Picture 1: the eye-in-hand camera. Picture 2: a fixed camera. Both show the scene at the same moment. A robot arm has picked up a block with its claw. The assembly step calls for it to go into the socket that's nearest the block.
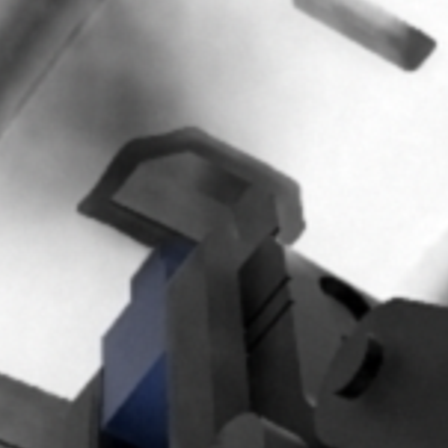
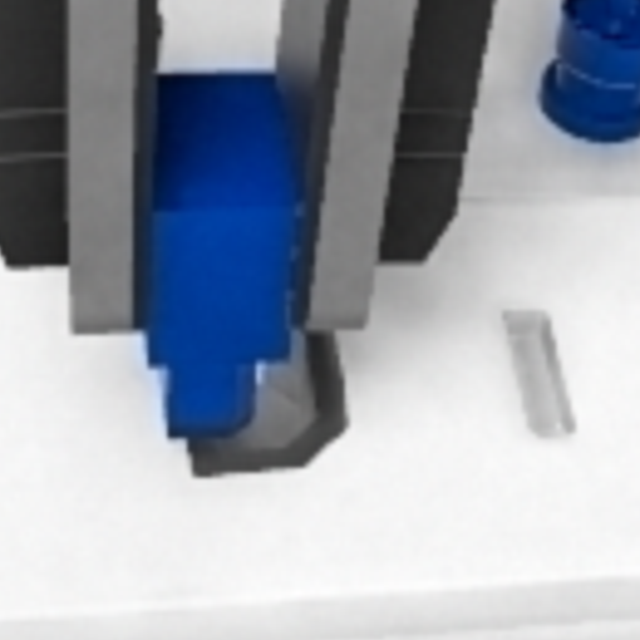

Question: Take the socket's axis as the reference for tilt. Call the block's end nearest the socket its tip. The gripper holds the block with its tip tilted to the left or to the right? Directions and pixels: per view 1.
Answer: The tip is tilted to the right.

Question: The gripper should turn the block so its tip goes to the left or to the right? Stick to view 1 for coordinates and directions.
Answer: So the tip goes to the left.

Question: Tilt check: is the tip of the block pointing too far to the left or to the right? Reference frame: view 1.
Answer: right

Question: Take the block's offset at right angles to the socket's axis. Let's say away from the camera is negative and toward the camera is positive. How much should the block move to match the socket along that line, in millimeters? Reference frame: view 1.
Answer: +7.3 mm

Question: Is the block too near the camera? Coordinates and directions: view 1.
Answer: No

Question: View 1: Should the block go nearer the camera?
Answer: Yes

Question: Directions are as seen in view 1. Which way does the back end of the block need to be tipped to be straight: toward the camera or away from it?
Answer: The back end needs to be tipped away from the camera.
